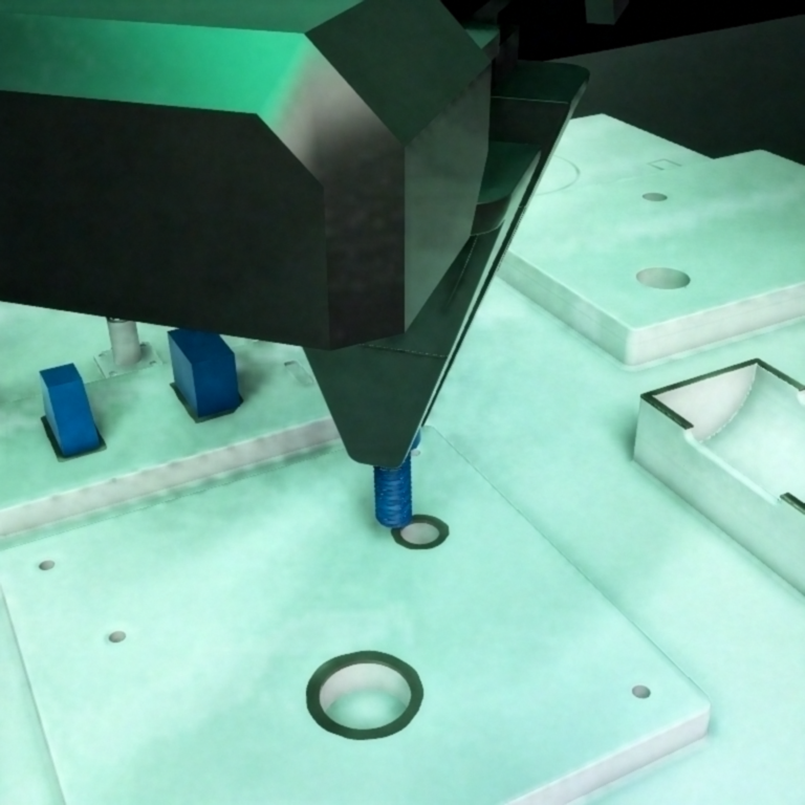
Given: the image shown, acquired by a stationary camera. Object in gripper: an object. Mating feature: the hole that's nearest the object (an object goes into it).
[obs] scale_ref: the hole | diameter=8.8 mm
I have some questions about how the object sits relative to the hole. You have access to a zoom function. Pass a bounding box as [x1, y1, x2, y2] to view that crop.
[330, 460, 490, 620]
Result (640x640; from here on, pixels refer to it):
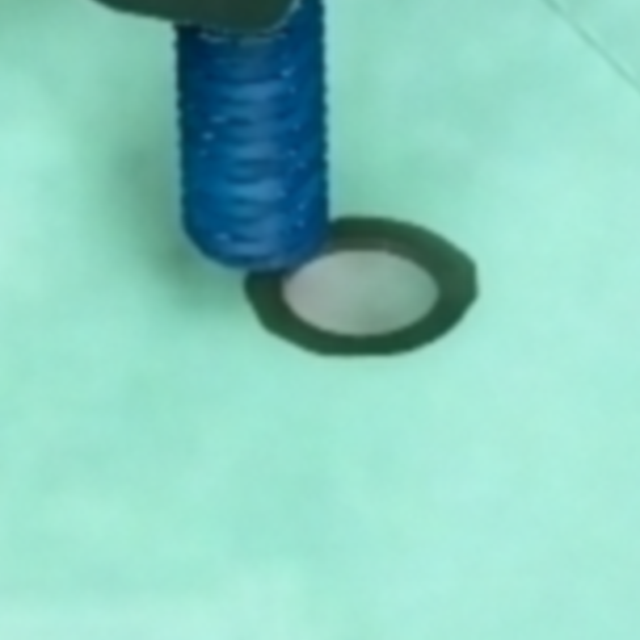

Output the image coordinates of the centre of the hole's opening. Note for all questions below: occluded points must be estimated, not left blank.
[361, 285]

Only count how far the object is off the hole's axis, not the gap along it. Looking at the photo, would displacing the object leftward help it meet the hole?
No

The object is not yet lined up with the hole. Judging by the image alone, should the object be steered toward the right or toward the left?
Toward the right

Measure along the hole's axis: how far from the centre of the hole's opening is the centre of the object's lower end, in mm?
8 mm

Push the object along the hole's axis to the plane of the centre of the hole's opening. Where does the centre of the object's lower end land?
[258, 344]

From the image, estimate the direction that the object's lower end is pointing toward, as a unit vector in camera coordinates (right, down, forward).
[0.02, 0.86, 0.51]

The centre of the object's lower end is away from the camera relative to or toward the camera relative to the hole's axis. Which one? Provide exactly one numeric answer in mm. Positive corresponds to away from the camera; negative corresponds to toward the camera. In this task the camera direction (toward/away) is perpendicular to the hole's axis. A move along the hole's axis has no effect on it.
-5

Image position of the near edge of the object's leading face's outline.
[255, 272]

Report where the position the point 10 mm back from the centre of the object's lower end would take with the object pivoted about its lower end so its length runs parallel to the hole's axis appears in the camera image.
[252, 78]

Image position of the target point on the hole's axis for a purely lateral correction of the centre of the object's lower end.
[360, 170]

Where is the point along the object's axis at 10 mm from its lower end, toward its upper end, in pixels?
[251, 76]

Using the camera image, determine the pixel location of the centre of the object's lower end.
[255, 227]

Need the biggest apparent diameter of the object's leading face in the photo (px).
147 px

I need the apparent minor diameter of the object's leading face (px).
87 px
